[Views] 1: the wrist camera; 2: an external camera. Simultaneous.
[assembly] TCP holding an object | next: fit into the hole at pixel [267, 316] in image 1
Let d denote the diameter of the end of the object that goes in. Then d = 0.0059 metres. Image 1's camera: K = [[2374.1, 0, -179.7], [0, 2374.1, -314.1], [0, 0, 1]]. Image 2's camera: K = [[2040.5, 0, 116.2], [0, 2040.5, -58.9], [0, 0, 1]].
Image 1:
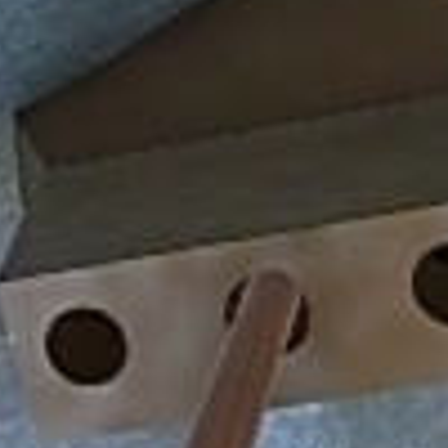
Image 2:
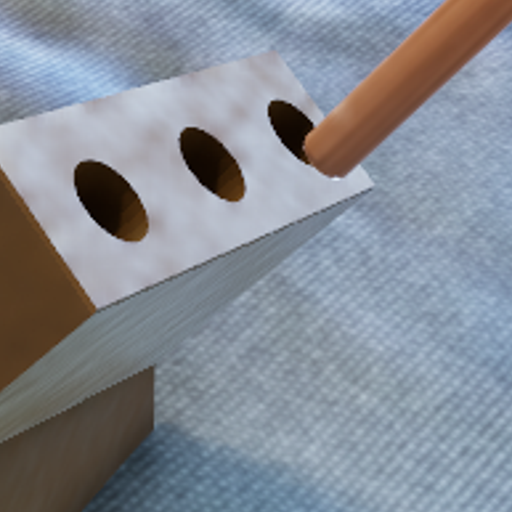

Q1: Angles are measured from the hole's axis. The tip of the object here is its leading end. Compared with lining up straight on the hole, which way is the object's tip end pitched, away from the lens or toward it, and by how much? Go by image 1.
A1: Toward the lens, 7°
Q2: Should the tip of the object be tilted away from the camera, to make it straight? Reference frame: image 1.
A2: Yes
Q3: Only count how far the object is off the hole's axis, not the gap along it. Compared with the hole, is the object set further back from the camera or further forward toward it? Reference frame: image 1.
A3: Further forward
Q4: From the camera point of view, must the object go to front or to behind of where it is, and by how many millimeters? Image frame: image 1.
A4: To behind, 8 mm
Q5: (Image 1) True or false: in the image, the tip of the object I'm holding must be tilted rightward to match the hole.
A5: False
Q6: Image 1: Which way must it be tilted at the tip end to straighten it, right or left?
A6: left
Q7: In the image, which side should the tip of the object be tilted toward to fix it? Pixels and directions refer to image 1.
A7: Left
